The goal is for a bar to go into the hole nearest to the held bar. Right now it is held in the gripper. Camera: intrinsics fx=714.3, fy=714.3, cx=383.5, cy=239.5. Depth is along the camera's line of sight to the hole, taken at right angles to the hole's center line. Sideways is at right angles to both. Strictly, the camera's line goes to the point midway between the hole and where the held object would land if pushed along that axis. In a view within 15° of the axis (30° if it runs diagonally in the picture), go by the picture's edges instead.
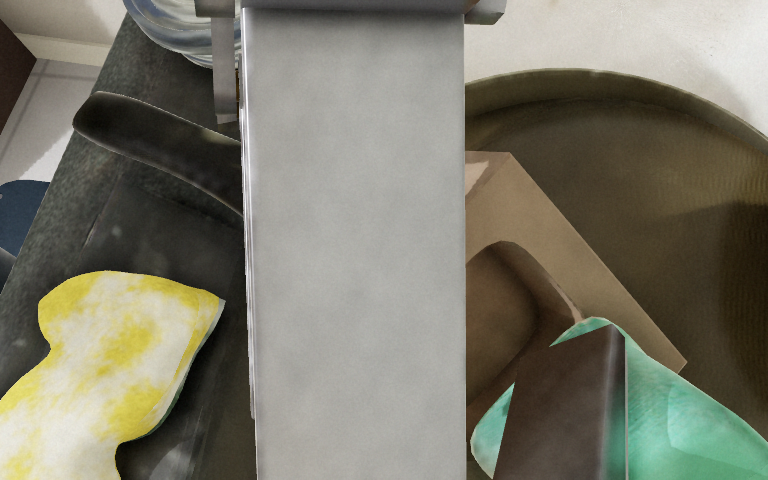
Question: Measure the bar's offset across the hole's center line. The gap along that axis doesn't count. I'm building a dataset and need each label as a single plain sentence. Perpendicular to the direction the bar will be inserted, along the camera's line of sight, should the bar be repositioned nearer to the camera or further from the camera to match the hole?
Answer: It should be repositioned nearer to the camera.
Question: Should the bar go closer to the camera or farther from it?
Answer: Closer
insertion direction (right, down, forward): [-0.34, -0.13, 0.93]
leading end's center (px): (573, 420)
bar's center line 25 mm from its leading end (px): (635, 475)
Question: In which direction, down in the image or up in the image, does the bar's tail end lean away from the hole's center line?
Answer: down
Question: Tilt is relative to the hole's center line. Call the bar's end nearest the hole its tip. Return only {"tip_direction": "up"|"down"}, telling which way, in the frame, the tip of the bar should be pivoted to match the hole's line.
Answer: {"tip_direction": "down"}
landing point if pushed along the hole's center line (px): (564, 415)
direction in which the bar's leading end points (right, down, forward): [-0.27, -0.23, 0.94]
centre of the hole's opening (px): (490, 355)
